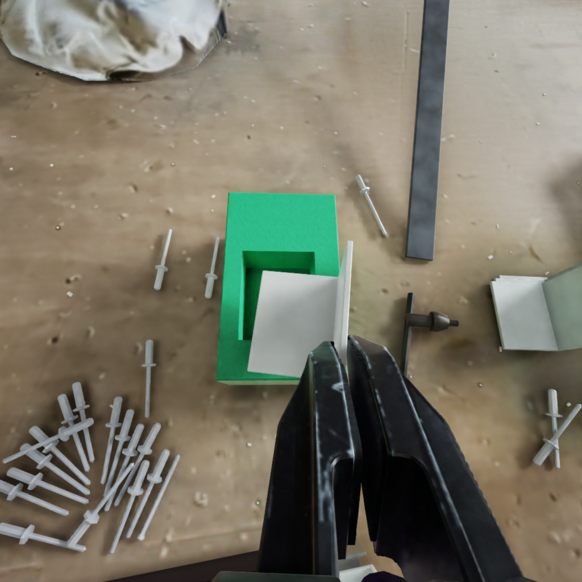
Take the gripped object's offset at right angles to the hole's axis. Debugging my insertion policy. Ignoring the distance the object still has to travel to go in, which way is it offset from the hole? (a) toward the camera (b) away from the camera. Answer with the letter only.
a

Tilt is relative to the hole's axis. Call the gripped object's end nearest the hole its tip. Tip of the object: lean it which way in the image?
Left

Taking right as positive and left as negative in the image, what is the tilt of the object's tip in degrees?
6°

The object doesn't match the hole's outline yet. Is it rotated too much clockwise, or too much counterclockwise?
It's rotated too much clockwise.

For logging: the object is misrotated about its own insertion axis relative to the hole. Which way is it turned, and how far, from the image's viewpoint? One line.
clockwise 7 degrees

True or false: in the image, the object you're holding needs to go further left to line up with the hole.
True

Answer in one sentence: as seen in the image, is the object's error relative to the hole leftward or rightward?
Its error is rightward.

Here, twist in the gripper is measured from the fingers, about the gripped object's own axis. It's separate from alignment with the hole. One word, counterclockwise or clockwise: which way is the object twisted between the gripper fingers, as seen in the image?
clockwise

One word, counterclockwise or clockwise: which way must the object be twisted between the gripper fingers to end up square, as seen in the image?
counterclockwise
